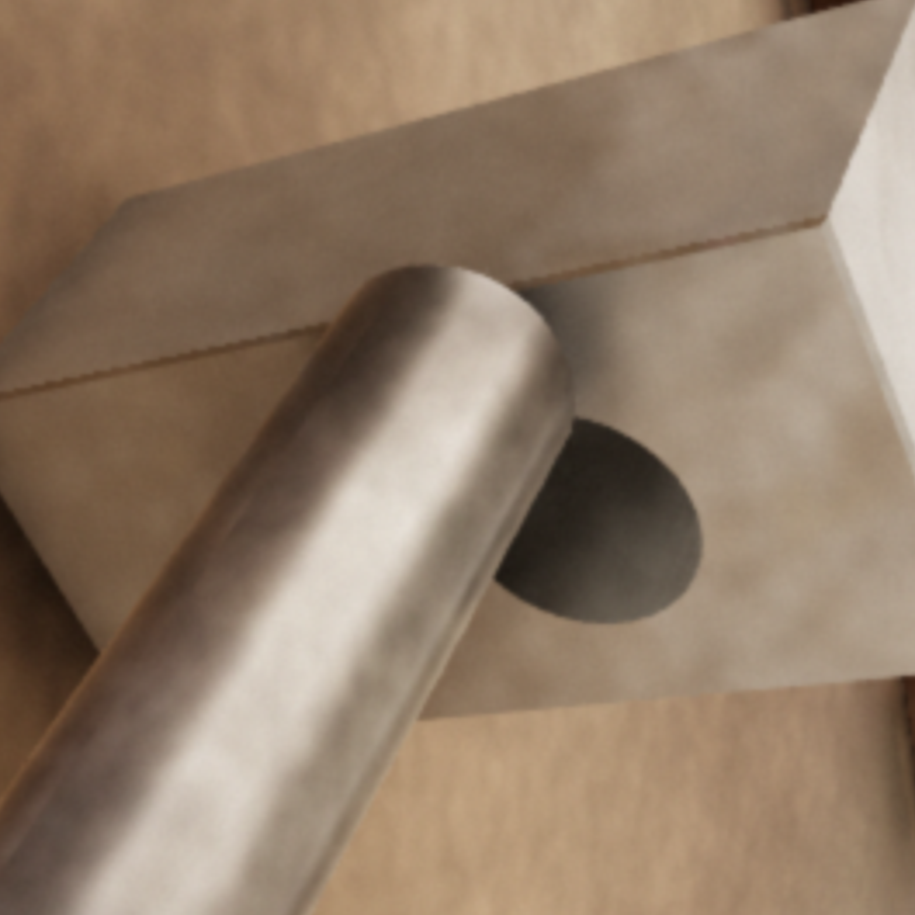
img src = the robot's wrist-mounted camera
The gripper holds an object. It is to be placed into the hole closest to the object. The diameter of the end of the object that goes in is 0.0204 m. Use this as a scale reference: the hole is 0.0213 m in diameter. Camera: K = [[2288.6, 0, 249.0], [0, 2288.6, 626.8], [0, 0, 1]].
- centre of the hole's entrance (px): (574, 522)
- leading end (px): (455, 372)
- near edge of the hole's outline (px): (625, 432)
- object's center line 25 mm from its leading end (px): (333, 569)
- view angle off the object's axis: 40 degrees

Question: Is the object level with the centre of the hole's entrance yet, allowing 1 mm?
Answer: yes
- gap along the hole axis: 0.8 mm
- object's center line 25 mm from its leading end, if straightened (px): (339, 576)
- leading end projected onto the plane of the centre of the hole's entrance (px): (458, 366)
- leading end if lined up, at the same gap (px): (571, 528)

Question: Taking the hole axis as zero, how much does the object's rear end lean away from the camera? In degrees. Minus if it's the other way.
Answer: -1

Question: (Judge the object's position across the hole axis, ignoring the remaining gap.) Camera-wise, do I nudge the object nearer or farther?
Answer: farther

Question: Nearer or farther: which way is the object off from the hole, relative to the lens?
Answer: Nearer

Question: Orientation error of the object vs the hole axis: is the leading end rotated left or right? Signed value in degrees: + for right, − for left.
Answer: 1
